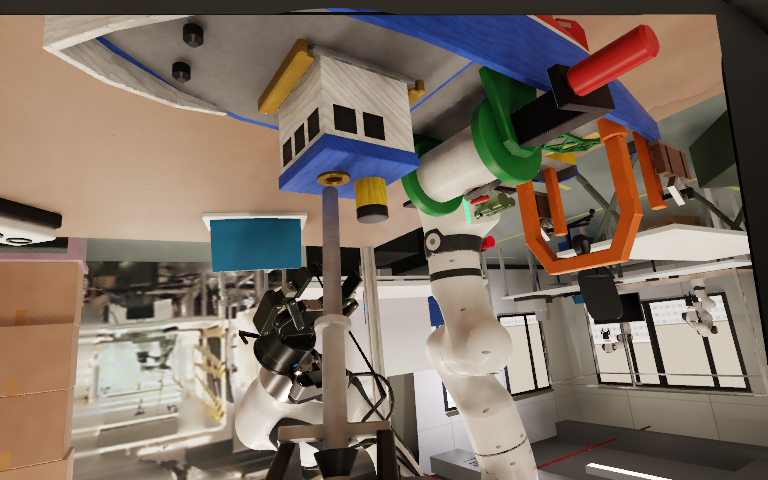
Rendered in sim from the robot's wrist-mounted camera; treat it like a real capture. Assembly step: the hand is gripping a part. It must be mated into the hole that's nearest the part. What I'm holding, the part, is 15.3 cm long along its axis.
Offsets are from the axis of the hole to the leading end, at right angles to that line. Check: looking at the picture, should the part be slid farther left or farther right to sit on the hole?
Farther right

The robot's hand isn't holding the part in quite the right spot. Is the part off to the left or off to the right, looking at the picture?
It's off to the left.

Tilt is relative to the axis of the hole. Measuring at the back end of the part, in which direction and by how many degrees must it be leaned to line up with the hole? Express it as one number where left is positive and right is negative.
-2°

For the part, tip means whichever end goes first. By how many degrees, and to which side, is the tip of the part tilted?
2° to the right

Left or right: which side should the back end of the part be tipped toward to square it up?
Right

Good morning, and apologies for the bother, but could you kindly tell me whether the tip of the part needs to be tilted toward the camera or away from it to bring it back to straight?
Toward

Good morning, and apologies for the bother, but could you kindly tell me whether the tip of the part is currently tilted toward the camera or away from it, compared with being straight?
Away
